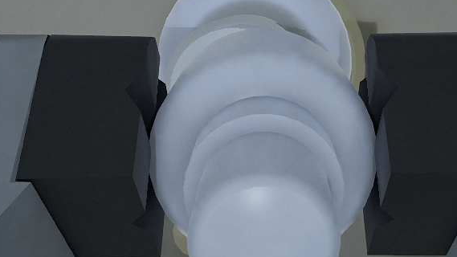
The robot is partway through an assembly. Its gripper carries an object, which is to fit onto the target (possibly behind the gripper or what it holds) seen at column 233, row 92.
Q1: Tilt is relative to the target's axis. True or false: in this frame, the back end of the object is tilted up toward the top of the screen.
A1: False
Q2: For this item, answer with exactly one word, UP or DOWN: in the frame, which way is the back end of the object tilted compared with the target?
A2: DOWN
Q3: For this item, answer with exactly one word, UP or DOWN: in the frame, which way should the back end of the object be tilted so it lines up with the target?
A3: UP
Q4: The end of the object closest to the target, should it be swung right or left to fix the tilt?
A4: It should be swung right.
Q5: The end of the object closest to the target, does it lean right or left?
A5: It leans left.
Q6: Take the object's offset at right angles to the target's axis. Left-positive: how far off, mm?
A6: -4 mm
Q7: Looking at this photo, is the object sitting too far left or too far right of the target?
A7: It's sitting too far right.
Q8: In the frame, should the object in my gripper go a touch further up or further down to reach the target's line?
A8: up
